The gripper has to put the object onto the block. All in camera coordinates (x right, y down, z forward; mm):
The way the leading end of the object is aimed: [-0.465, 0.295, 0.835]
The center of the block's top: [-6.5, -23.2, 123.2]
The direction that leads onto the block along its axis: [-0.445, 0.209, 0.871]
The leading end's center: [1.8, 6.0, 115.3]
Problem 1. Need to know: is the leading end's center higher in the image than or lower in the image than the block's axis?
lower

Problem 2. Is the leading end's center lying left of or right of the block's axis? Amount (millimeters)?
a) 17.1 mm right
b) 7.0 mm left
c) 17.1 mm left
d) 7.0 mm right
d

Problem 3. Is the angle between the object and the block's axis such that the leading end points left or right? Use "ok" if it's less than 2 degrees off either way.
ok

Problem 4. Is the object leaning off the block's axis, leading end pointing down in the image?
yes
